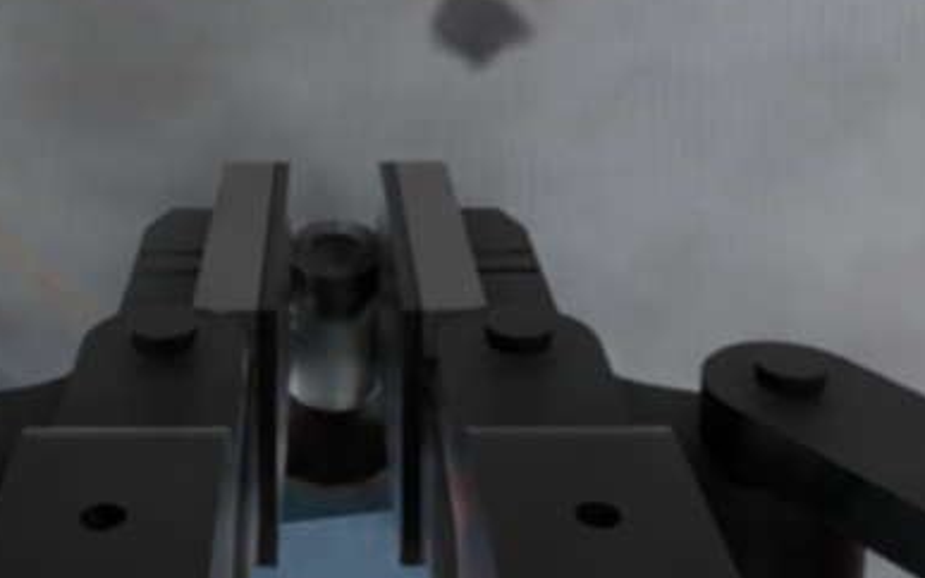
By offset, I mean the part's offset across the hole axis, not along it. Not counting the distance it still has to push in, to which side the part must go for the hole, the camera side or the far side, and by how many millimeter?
To the camera side, 5.5 mm.
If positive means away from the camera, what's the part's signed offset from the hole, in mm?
+5.5 mm
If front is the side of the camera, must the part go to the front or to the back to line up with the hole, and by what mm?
To the front, 5.5 mm.
